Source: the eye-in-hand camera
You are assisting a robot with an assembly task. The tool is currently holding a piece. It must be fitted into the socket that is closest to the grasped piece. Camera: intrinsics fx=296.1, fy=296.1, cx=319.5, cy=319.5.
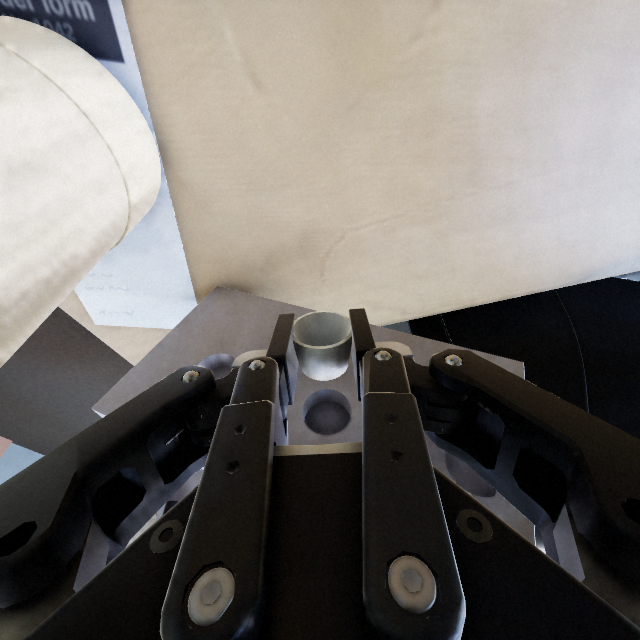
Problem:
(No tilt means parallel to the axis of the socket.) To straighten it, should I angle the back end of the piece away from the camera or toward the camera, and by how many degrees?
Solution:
Toward the camera, 11 degrees
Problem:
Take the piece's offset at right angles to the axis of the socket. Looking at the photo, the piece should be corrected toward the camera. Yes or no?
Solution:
Yes
